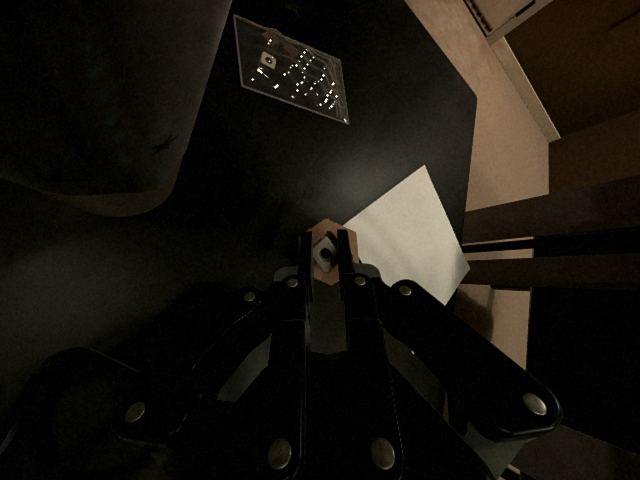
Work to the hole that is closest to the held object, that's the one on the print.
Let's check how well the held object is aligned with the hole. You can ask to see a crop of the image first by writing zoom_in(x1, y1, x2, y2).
zoom_in(280, 200, 380, 300)
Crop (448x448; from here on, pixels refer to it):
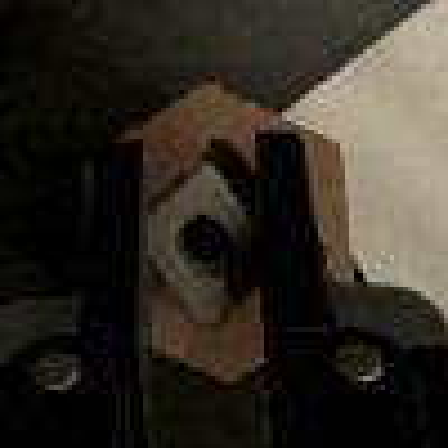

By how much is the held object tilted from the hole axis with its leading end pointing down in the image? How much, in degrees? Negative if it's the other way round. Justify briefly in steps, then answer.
Leading end at (204, 234)
10 mm back along its center line: (204, 241)
If it were straight, that would be at (205, 235)
The difference has a component of 6.0 px down in the image
At about 7.15 px/mm, that's 6.0 / 7.15 = 0.8 mm
Its rear end leans asin(0.8 / 10) = 5° that way, so its leading end points up in the image
Answer: -5

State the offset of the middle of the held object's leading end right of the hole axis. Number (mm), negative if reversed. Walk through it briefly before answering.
Leading end at (204, 234), hole at (217, 231)
Gap along the axis ≈ 3.2 mm
Pushed straight in, it lands at (204, 234)
Its miss has a component of 12.9 px left
Scale that way ≈ 6.55 px/mm
Offset = 12.9 / 6.55 = 2.0 mm
Answer: -2.0

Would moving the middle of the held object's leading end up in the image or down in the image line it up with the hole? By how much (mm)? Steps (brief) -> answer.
Leading end at (204, 234), hole at (217, 231)
Gap along the axis ≈ 3.2 mm
Pushed straight in, it lands at (204, 234)
Its miss has a component of 2.9 px down in the image
Scale that way ≈ 6.56 px/mm
Offset = 2.9 / 6.56 = 0.4 mm
Answer: 0.4 mm up

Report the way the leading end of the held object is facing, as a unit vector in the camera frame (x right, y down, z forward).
[0.03, -0.04, 1.00]

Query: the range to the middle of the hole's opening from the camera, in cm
15.9 cm

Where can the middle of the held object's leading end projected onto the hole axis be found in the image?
(217, 231)
